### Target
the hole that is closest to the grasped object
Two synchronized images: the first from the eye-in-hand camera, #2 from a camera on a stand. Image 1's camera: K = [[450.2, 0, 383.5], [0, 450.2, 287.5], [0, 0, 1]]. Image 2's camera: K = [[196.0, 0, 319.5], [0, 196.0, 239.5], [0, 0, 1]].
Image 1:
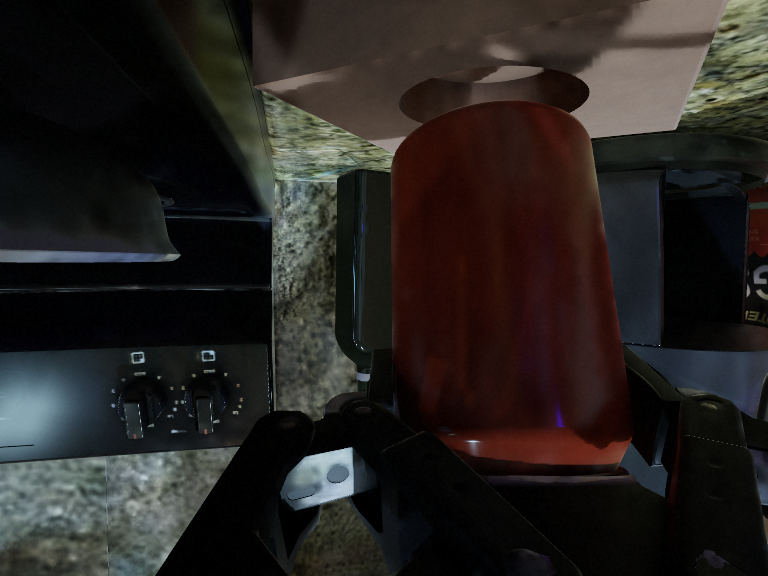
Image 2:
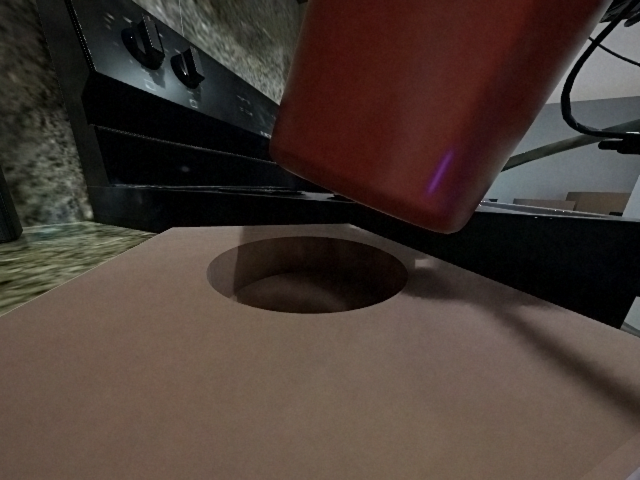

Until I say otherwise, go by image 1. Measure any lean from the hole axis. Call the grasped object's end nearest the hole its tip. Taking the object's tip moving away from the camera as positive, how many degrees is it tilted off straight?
19°
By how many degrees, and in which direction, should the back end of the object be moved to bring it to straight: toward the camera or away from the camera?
19°, away from the camera
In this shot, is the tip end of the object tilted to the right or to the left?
It's tilted to the left.
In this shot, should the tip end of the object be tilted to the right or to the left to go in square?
It should be tilted to the right.
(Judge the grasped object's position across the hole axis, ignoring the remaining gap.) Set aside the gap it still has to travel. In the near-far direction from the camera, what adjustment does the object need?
Move it farther from the camera.
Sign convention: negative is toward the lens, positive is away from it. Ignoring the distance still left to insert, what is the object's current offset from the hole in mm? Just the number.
-17.7
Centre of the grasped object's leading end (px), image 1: [485, 158]
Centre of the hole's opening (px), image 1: [489, 104]
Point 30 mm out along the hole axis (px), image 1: [487, 178]
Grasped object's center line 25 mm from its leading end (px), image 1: [490, 219]
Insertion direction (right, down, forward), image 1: [0.02, -1.00, -0.07]
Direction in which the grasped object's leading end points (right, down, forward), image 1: [0.00, -0.96, 0.28]
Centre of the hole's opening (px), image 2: [310, 257]
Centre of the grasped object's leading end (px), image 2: [357, 196]
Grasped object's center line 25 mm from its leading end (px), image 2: [387, 128]
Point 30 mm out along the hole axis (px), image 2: [312, 182]
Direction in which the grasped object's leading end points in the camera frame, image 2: [-0.36, 0.88, 0.31]
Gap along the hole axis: 25.6 mm
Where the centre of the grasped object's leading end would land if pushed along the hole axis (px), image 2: [352, 257]
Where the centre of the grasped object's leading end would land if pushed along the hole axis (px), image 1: [488, 88]
